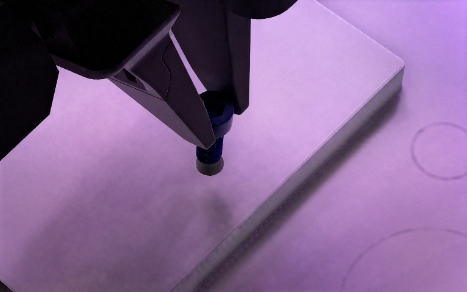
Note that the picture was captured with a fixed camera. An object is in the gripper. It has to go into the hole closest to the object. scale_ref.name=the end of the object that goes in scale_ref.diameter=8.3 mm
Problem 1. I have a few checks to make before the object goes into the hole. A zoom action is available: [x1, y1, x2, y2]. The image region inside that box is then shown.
[130, 80, 270, 220]
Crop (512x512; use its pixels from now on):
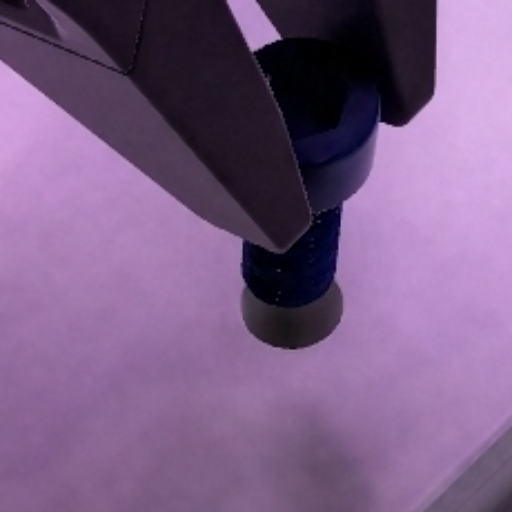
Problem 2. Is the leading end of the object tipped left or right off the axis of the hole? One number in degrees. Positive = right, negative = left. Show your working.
Leading end at (288, 269)
20 mm back along its center line: (303, 152)
If it were straight, that would be at (284, 139)
The difference has a component of 17.8 px right
At about 11.96 px/mm, that's 17.8 / 11.96 = 1.5 mm
Its top leans asin(1.5 / 20) = 4° that way, so its leading end points left
So: -4
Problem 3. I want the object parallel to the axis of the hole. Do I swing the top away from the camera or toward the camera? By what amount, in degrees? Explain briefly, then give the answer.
If it were straight, the object would be seen about 33° from end-on
It's seen about 30° from end-on
Its top leans 33 - 30 = 3° toward the camera, so its leading end points away from the camera
So: 3° away
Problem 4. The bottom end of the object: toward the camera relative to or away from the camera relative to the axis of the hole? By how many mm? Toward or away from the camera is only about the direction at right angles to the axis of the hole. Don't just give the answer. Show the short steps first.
Leading end at (288, 269), hole at (291, 304)
Gap along the axis ≈ 10.4 mm
Pushed straight in, it lands at (290, 334)
Its miss has a component of 29.5 px toward the camera
Scale that way ≈ 9.54 px/mm
Offset = 29.5 / 9.54 = 3.1 mm
So: 3.1 mm toward
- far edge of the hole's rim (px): (290, 261)
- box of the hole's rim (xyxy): [240, 262, 342, 347]
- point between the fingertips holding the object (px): (320, 153)
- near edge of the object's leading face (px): (289, 311)
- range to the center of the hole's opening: 50.0 cm
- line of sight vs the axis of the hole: 33°
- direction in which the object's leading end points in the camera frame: [-0.08, 0.49, 0.87]
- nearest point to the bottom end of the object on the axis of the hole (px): (289, 239)
